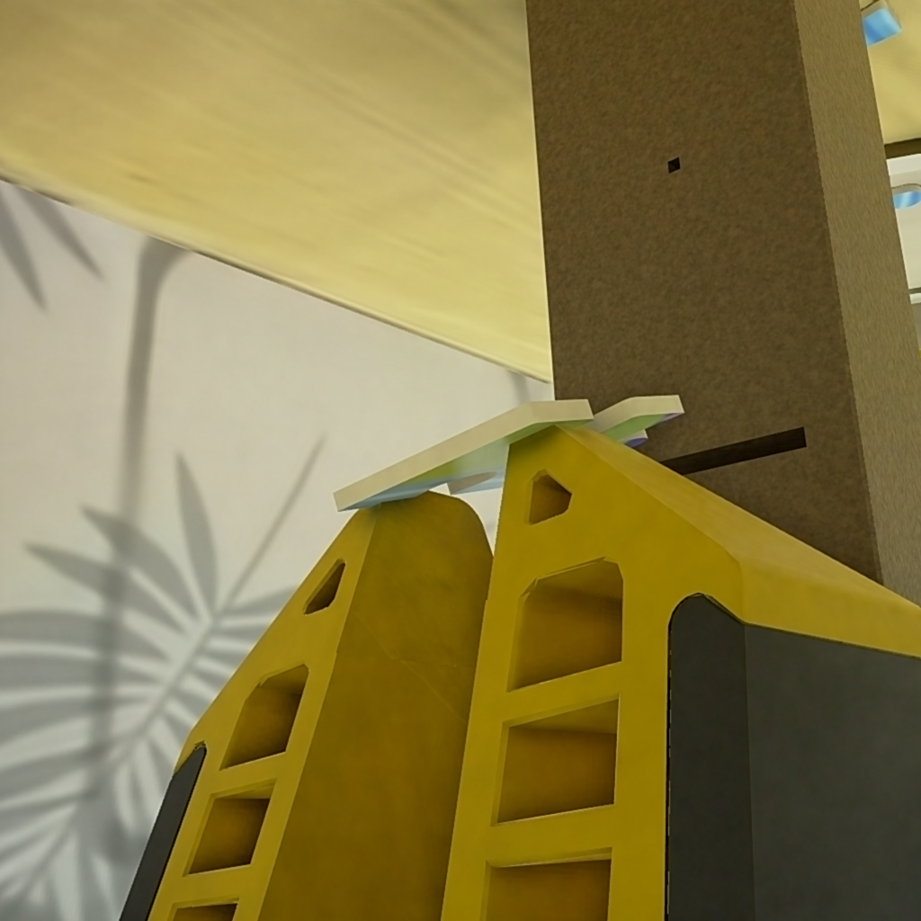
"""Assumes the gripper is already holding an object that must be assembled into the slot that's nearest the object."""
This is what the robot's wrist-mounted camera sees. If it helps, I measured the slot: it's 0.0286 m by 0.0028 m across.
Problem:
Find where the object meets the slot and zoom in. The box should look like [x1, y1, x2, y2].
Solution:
[351, 70, 921, 640]
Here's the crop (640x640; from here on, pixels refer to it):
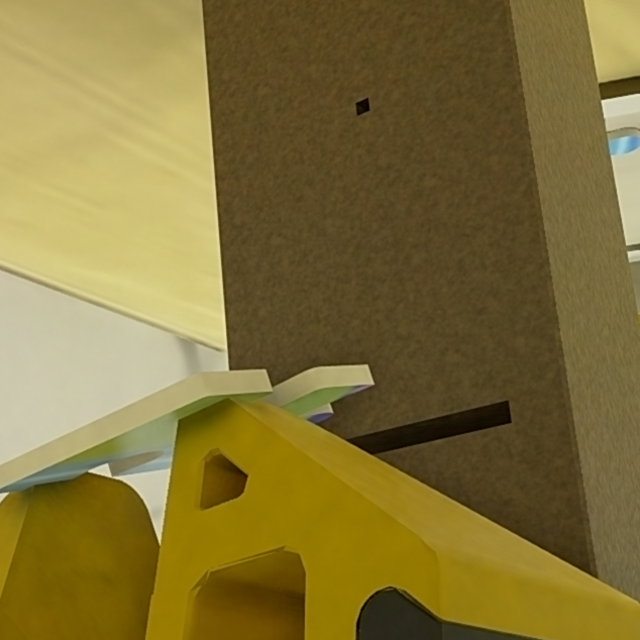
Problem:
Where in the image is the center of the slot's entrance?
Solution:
[399, 437]
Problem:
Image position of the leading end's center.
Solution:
[312, 414]
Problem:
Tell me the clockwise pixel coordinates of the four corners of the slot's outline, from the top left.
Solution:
[301, 450], [508, 400], [511, 423], [303, 470]
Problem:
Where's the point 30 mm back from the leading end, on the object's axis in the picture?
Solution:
[150, 431]
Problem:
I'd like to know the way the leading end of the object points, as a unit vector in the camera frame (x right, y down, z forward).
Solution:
[0.63, -0.07, 0.77]
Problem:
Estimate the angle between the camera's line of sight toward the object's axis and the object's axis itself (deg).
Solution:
30 deg
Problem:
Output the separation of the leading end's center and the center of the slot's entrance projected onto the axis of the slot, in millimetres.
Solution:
17.1 mm
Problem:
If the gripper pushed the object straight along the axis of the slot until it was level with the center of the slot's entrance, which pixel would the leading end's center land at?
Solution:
[387, 440]
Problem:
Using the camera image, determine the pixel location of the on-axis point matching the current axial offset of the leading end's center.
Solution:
[325, 411]
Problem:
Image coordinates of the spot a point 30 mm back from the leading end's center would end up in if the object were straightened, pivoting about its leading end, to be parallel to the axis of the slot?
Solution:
[140, 357]
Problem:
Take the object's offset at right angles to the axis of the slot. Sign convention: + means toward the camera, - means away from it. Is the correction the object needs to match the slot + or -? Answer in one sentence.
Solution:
The correction is +.
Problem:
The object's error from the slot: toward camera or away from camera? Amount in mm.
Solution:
Away from camera, 1.5 mm.
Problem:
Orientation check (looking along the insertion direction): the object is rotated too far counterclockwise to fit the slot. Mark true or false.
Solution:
True
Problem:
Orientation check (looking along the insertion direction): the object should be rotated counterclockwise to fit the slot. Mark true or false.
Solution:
False
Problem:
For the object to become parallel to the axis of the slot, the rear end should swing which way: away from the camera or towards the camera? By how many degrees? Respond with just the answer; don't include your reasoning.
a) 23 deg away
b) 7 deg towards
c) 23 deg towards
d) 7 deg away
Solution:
d
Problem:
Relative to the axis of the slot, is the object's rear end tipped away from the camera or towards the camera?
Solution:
Towards
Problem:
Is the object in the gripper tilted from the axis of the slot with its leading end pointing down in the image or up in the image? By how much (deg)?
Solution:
Up, 12 deg
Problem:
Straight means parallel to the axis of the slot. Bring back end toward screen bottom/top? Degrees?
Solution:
Toward screen top, 12°
